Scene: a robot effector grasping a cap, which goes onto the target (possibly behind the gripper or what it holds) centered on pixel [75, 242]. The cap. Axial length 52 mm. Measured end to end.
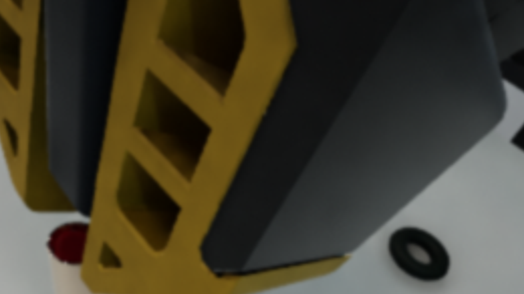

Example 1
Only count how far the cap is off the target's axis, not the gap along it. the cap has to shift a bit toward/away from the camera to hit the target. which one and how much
toward, 6.4 mm
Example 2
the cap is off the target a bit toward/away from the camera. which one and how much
away, 6.4 mm
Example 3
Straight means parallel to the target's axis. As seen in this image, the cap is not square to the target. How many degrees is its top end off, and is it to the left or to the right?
4 degrees, to the right
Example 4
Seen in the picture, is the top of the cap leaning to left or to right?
right
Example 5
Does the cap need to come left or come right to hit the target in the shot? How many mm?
Left, 5.2 mm
